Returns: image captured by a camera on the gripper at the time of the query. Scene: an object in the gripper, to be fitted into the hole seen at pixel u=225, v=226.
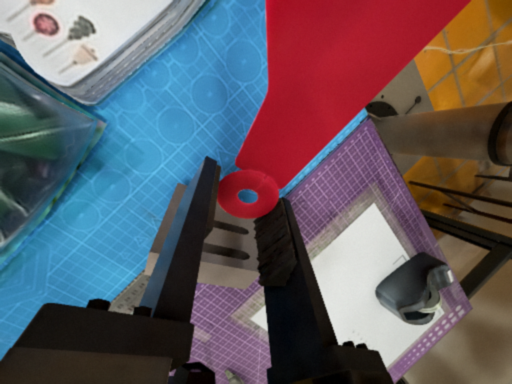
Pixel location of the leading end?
(236, 216)
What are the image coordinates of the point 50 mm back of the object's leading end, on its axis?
(273, 153)
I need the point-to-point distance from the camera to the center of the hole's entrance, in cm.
15.9 cm
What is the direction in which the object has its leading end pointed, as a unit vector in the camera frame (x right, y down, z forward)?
[-0.45, 0.73, 0.52]
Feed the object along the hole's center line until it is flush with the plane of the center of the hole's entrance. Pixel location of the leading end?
(221, 240)
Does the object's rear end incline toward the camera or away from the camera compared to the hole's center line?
Away
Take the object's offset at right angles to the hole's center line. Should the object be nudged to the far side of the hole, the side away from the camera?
Yes
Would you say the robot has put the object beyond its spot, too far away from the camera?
No
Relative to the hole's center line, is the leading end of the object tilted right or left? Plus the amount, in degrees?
0 deg
